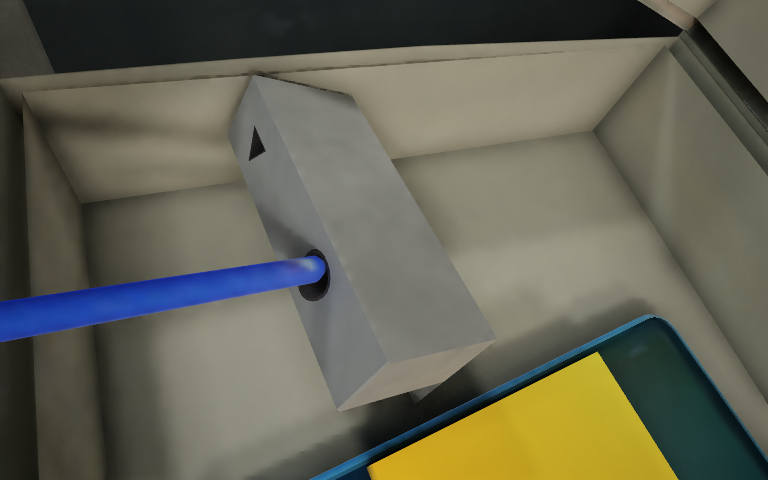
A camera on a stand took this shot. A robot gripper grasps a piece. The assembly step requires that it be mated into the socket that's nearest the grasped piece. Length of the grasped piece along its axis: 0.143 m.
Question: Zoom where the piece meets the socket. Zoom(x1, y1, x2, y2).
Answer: zoom(180, 180, 360, 360)
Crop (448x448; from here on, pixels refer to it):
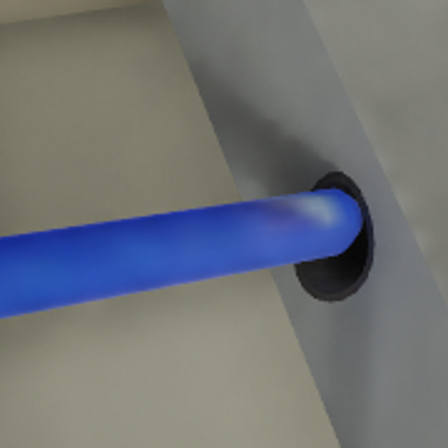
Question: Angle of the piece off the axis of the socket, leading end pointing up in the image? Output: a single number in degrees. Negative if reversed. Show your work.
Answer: Leading end at (350, 220)
20 mm back along its center line: (151, 254)
If it were straight, that would be at (147, 231)
The difference has a component of 22.7 px down in the image
At about 12.17 px/mm, that's 22.7 / 12.17 = 1.9 mm
Its rear end leans asin(1.9 / 20) = 5° that way, so its leading end points up in the image
Answer: 5
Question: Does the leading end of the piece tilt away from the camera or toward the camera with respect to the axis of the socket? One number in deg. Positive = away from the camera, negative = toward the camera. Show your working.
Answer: If it were straight, the piece would be seen about 56° from end-on
It's seen about 55° from end-on
Its rear end leans 56 - 55 = 1° toward the camera, so its leading end points away from the camera
Answer: 1
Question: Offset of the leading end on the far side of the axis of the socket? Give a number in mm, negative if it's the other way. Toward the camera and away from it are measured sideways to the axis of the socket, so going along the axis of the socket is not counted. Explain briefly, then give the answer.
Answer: Leading end at (350, 220), socket at (331, 243)
Gap along the axis ≈ 0.1 mm
Pushed straight in, it lands at (351, 220)
Its miss has a component of 21.7 px toward the camera
Scale that way ≈ 5.93 px/mm
Offset = 21.7 / 5.93 = 3.7 mm
Answer: -3.7
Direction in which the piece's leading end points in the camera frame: [0.73, -0.10, 0.67]
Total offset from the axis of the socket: 4.2 mm
